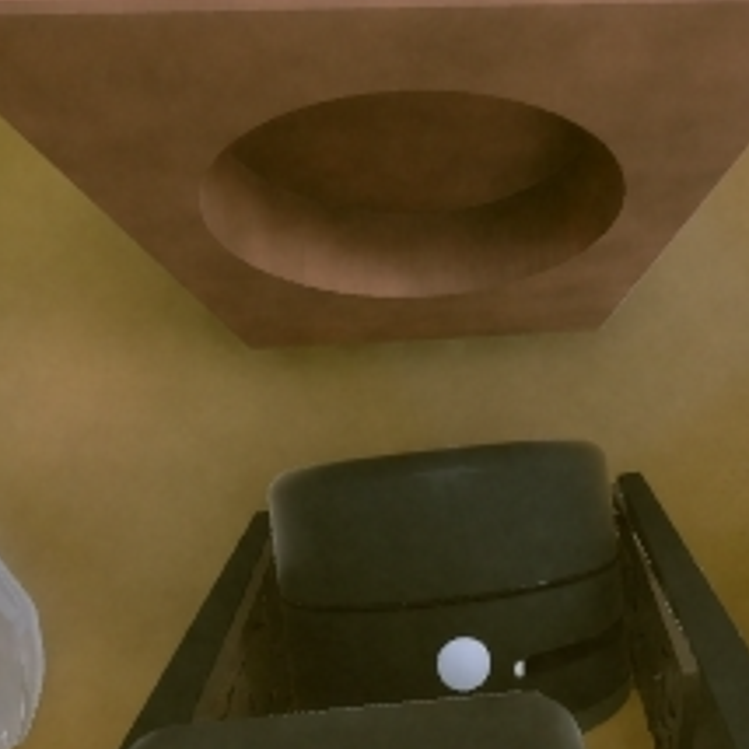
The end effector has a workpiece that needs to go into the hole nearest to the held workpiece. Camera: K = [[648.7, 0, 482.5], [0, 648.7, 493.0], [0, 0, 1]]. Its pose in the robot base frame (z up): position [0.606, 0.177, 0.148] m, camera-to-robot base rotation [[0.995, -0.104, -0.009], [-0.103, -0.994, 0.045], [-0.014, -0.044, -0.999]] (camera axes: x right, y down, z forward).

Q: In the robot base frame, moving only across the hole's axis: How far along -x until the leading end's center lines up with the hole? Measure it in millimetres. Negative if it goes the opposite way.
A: -1.2

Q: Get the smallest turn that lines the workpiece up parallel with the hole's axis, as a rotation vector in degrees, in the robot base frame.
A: [-4, 0, -2]

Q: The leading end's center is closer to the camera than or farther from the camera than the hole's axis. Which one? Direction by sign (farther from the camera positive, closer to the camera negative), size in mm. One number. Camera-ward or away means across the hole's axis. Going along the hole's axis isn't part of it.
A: 20.2

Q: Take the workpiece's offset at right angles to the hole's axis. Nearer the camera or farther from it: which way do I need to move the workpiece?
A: Nearer the camera.

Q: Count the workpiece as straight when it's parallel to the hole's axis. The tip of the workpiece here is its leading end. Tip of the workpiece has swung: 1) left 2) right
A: 1

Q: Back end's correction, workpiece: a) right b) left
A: b

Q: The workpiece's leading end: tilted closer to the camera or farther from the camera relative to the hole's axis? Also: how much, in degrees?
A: Closer, 4°

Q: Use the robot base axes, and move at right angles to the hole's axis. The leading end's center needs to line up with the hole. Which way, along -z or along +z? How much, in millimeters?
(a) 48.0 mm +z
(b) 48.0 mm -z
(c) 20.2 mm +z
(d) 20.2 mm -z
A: c

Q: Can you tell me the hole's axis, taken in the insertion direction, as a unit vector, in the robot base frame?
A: [0.03, 1.00, 0.00]
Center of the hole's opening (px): x=419, y=225
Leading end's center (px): x=438, y=455
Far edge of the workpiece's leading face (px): x=437, y=459
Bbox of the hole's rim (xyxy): [200, 90, 625, 296]
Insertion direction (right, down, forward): [-0.07, -1.00, 0.04]
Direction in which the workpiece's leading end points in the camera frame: [-0.11, -0.99, -0.03]
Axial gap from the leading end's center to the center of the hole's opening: 30.0 mm
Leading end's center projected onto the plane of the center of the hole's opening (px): x=425, y=280
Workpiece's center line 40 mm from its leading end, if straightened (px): x=455, y=695
